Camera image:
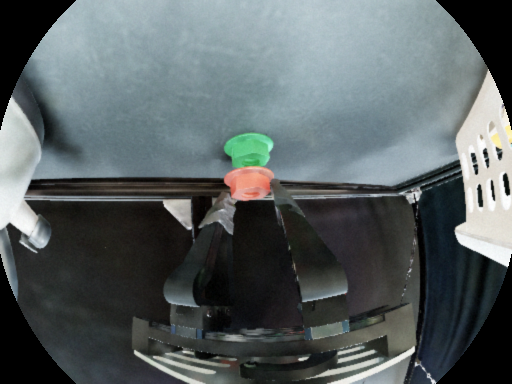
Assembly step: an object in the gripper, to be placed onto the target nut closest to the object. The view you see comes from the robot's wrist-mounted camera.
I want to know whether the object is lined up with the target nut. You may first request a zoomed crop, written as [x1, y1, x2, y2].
[210, 110, 310, 210]
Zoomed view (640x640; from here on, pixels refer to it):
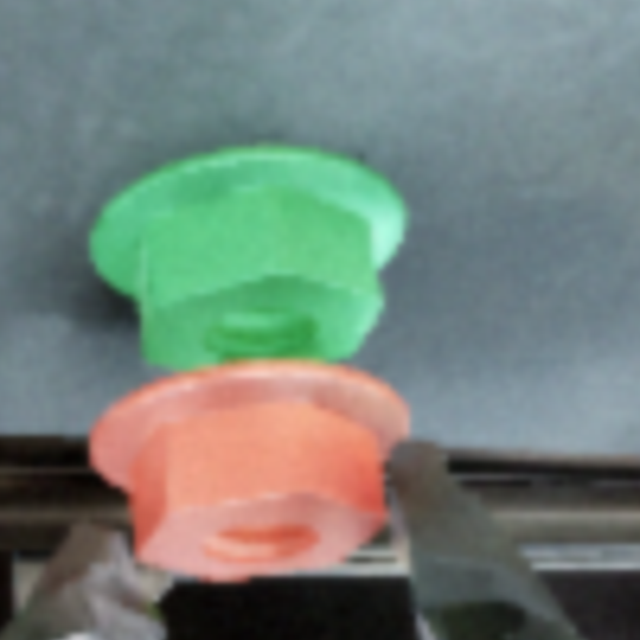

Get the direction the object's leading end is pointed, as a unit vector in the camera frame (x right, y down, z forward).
[-0.11, -0.94, 0.33]

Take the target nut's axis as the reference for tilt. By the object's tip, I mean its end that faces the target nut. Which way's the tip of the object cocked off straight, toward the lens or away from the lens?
Away

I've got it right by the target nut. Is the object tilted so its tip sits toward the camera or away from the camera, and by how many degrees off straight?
Tip away from the camera, 5°

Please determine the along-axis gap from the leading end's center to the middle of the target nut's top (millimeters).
8.3

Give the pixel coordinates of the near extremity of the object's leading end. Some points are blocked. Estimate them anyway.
(239, 357)

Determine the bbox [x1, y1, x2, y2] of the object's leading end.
[89, 355, 406, 491]

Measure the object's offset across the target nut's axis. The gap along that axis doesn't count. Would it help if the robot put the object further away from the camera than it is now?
No

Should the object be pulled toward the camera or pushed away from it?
pulled

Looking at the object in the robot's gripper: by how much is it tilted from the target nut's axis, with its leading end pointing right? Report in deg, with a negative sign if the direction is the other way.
0

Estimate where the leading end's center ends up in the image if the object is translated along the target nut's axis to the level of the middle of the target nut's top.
(241, 361)

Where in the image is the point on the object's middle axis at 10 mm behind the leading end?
(257, 518)

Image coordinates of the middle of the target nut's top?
(259, 335)

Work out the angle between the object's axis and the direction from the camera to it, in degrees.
66

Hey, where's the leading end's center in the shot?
(248, 431)
